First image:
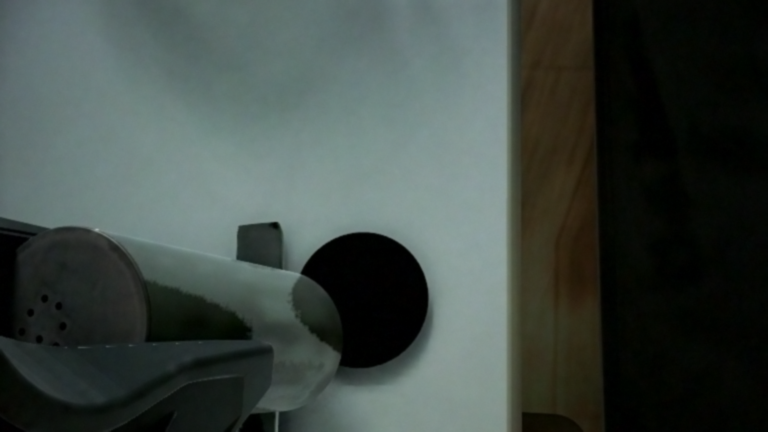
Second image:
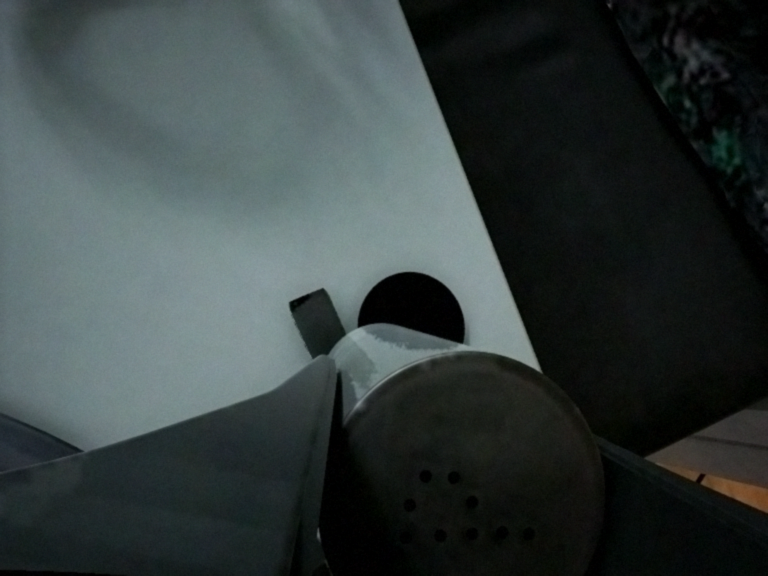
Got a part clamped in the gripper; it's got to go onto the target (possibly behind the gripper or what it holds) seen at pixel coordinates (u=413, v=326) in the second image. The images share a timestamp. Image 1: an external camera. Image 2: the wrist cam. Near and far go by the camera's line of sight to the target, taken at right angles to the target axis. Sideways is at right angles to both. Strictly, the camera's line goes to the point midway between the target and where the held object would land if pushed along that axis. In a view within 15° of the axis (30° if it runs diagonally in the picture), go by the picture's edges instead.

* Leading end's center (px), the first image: (278, 340)
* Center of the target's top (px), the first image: (359, 298)
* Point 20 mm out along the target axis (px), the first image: (340, 284)
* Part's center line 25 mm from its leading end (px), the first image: (225, 336)
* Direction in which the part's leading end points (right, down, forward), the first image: [0.34, 0.14, 0.93]
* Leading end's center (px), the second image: (381, 384)
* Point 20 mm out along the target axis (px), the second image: (436, 319)
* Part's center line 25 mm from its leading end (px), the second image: (395, 402)
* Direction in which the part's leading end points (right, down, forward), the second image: [-0.12, 0.03, 0.99]
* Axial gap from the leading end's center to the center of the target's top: 9.4 mm
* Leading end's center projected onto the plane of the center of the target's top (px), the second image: (373, 383)
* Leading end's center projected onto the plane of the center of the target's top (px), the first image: (289, 345)
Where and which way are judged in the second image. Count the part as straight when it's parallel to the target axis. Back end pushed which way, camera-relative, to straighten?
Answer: Away from the camera.
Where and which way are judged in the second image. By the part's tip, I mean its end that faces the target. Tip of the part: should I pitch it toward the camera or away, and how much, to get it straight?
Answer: Toward, 7.7°
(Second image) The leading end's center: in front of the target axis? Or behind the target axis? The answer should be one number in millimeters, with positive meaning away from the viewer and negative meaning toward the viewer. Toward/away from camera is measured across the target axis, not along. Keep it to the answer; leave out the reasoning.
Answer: -13.9
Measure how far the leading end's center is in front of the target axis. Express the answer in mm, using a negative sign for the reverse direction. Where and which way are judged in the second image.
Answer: 13.9
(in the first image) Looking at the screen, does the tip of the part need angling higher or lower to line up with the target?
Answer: Lower
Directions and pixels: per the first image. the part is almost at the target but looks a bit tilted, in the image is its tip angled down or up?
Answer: its tip is angled up.
